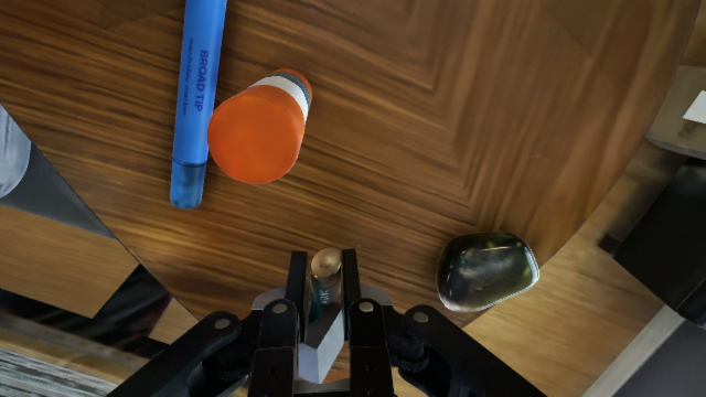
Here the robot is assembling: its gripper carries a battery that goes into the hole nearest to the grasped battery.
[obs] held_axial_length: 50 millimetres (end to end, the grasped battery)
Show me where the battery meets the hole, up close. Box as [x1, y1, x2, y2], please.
[240, 170, 400, 330]
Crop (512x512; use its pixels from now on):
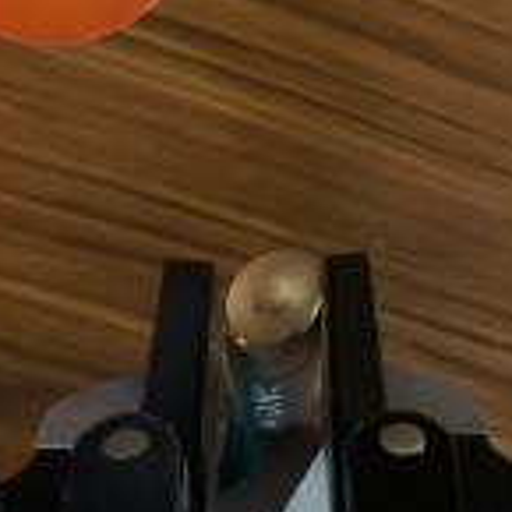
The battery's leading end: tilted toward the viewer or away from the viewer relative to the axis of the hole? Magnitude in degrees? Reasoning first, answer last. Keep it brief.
If it were straight, the battery would be seen about 38° from end-on
It's seen about 15° from end-on
Its tail end leans 38 - 15 = 23° toward the viewer, so its leading end points away from the viewer
So: away, 23°
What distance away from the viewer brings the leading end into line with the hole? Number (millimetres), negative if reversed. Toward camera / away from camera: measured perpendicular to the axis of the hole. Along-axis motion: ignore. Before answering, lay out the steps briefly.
Leading end at (275, 392), hole at (212, 457)
Gap along the axis ≈ 5.2 mm
Pushed straight in, it lands at (276, 411)
Its miss has a component of 40.1 px away from the viewer
Scale that way ≈ 4.88 px/mm
Offset = 40.1 / 4.88 = 8.2 mm
So: -8.2
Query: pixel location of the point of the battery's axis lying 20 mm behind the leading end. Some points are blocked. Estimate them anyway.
(274, 358)
